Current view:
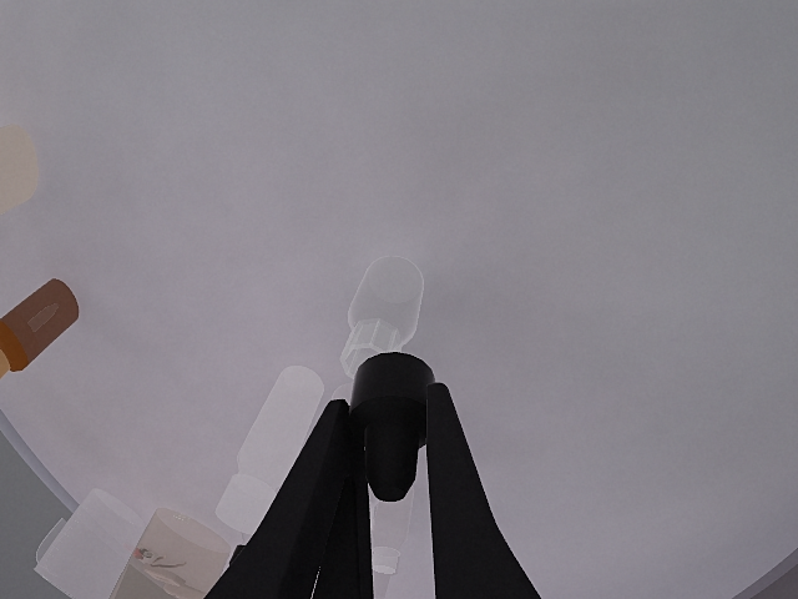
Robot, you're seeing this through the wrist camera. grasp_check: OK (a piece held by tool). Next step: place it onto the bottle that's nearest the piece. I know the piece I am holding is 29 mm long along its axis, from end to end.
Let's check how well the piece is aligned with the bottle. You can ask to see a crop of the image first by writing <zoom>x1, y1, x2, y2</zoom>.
<zoom>240, 280, 490, 530</zoom>
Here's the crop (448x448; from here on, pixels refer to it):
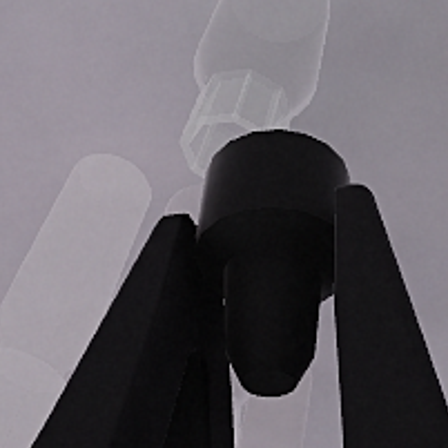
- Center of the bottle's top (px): (228, 153)
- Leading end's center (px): (277, 184)
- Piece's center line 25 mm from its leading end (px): (267, 350)
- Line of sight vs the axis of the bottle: 42.5 degrees
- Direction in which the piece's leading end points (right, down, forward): [0.04, -0.53, 0.85]
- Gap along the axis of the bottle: 7 mm
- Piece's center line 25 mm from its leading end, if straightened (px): (241, 347)
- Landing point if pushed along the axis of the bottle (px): (285, 151)
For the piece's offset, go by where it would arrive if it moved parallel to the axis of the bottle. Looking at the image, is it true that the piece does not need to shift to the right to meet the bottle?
Yes
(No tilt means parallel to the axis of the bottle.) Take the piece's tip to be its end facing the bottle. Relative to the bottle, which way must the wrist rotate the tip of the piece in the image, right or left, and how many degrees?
Right, 5.9 degrees
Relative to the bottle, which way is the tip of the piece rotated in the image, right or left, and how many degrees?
Left, 5.9 degrees
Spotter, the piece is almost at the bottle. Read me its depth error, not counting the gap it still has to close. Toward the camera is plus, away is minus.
+3 mm
